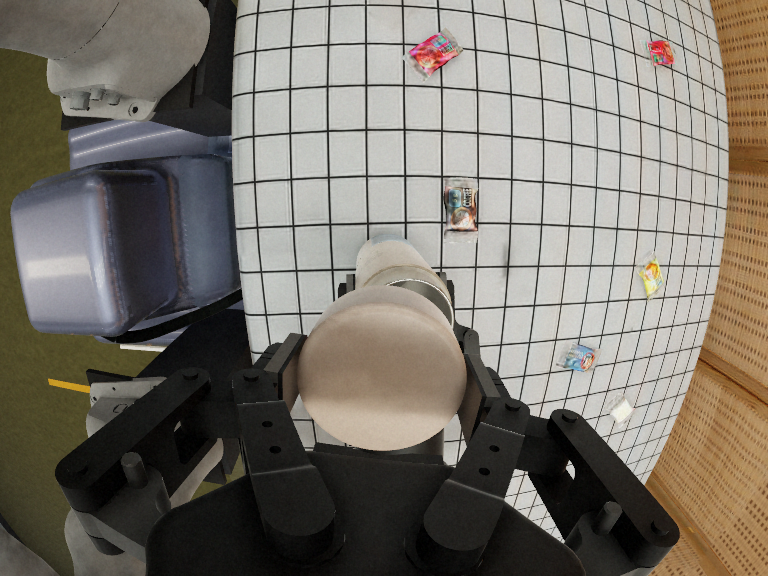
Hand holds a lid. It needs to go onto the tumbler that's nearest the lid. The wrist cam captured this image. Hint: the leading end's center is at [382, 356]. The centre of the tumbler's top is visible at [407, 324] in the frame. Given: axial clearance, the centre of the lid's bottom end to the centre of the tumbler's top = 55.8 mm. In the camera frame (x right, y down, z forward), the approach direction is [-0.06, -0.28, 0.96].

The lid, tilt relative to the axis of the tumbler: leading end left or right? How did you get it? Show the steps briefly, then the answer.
Leading end at [382, 356]
20 mm back along its center line: [381, 379]
If it were straight, that would be at [386, 380]
The difference has a component of 4.2 px left
At about 2.64 px/mm, that's 4.2 / 2.64 = 1.6 mm
Its tail end leans asin(1.6 / 20) = 5° that way, so its leading end points right
Answer: right
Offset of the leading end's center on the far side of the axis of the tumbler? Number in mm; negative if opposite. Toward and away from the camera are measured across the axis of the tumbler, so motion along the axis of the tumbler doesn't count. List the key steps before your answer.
Leading end at [382, 356], tumbler at [407, 324]
Gap along the axis ≈ 55.8 mm
Pushed straight on, it lands at [377, 312]
Its miss has a component of 18.9 px towards the camera
Scale that way ≈ 1.6 px/mm
Offset = 18.9 / 1.6 = 11.8 mm
Answer: -11.8
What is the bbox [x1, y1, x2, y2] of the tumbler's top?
[359, 277, 454, 367]
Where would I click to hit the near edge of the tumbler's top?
[397, 278]
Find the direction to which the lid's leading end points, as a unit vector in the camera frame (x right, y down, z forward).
[0.03, -0.25, 0.97]
